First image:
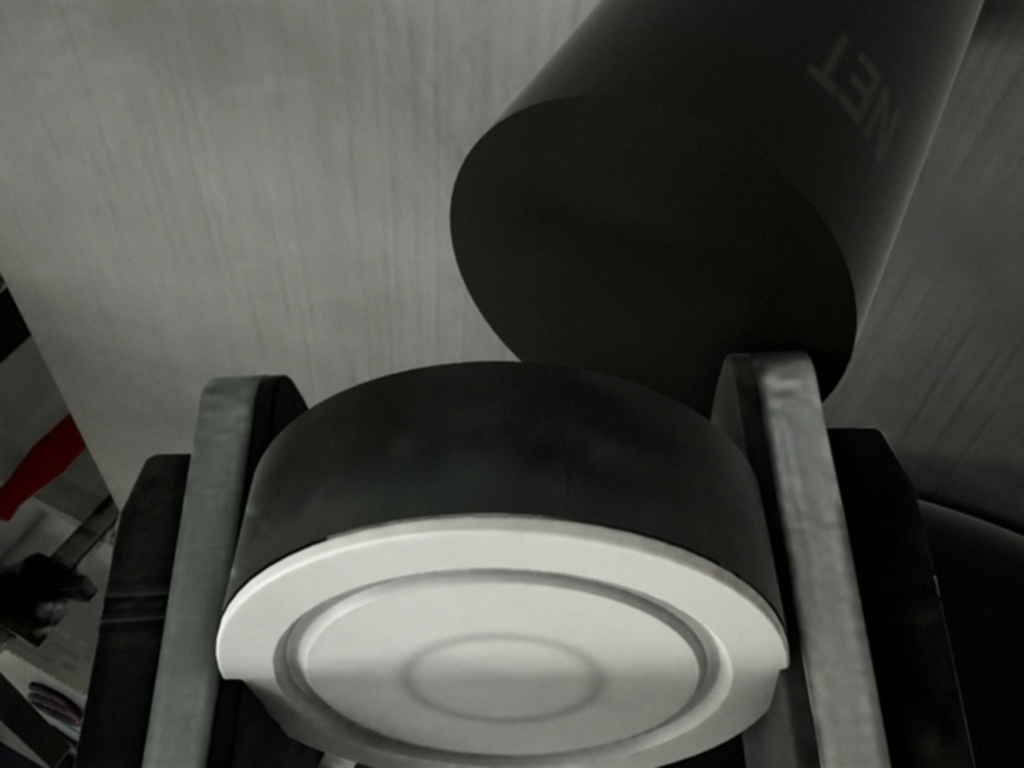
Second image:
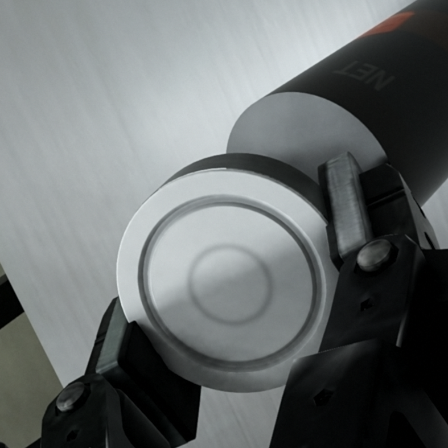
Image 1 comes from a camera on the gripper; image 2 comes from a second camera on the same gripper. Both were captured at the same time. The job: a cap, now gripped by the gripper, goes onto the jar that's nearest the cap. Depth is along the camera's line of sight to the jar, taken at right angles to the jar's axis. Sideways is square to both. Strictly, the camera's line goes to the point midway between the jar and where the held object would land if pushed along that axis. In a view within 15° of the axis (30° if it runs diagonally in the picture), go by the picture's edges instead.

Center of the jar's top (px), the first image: [636, 292]
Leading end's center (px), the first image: [506, 531]
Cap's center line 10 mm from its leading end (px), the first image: [503, 647]
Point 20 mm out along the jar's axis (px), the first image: [546, 445]
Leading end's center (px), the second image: [242, 260]
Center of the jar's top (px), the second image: [306, 185]
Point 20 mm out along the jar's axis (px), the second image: [256, 228]
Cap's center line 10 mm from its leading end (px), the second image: [232, 279]
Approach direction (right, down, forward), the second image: [0.56, -0.42, 0.71]
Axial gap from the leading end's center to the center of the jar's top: 2.71 cm
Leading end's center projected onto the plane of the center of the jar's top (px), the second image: [312, 199]
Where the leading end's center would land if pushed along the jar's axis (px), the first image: [631, 315]
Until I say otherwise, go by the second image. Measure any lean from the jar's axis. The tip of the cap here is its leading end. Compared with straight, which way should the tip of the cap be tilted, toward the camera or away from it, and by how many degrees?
Toward the camera, 24°
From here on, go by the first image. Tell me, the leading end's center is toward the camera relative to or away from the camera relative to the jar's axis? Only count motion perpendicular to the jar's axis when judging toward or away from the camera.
Away
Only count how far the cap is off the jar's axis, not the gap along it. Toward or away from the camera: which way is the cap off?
Away from the camera
